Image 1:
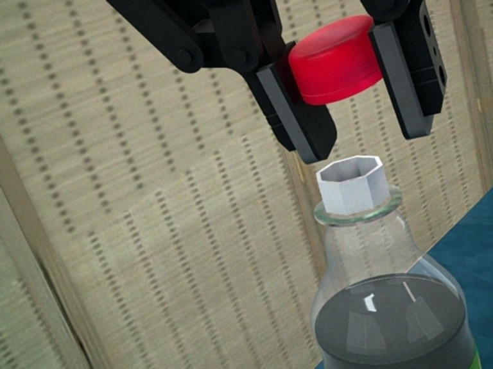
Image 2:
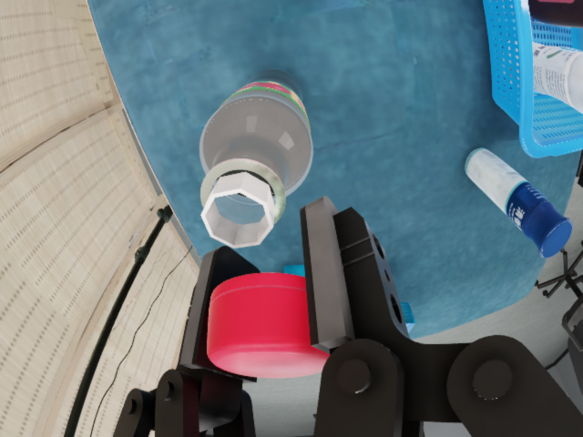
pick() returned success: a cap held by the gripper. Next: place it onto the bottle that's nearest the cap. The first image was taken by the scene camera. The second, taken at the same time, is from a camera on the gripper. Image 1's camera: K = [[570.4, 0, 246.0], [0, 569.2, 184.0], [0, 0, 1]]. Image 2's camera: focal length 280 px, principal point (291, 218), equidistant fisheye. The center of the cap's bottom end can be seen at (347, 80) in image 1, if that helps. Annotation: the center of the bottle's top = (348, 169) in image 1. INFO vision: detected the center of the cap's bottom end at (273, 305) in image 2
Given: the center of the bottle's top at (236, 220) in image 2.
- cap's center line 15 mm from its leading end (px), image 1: (329, 37)
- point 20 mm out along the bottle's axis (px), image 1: (334, 117)
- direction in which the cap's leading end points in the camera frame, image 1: [0.44, 0.80, 0.40]
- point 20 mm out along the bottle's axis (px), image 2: (226, 261)
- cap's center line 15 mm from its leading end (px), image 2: (272, 363)
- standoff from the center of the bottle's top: 34.1 mm
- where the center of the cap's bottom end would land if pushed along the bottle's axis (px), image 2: (277, 223)
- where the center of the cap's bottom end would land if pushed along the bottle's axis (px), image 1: (371, 175)
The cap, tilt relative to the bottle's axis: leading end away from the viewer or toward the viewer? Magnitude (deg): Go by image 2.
toward, 11°
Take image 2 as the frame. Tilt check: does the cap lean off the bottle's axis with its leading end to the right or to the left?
left
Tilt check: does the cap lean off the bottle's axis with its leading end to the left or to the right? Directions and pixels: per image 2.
left
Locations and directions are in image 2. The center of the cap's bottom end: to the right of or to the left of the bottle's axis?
right
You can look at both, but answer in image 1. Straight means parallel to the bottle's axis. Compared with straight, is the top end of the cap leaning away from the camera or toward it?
Toward
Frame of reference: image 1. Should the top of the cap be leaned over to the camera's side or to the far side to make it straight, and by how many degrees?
To the far side, 7 degrees.
